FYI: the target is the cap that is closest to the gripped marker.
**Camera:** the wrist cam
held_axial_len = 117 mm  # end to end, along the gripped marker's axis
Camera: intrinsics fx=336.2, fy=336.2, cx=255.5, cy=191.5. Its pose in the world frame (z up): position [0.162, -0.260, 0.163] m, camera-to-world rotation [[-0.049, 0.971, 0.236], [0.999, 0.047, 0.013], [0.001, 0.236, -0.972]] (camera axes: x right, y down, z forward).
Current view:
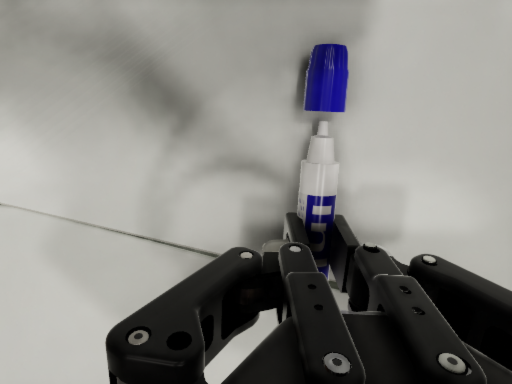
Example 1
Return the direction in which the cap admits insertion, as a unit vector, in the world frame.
[-1.00, 0.00, 0.00]
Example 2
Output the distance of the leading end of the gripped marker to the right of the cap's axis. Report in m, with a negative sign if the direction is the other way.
0.000
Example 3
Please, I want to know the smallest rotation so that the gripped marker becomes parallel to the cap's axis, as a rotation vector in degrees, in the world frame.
[0, 1, 0]
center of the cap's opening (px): (323, 111)
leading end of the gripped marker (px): (323, 121)
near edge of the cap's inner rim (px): (323, 111)
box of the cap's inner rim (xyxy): [306, 110, 341, 112]
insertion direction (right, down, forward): [0.05, -0.97, -0.24]
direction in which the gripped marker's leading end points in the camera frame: [0.04, -0.97, -0.22]
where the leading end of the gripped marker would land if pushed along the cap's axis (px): (324, 111)
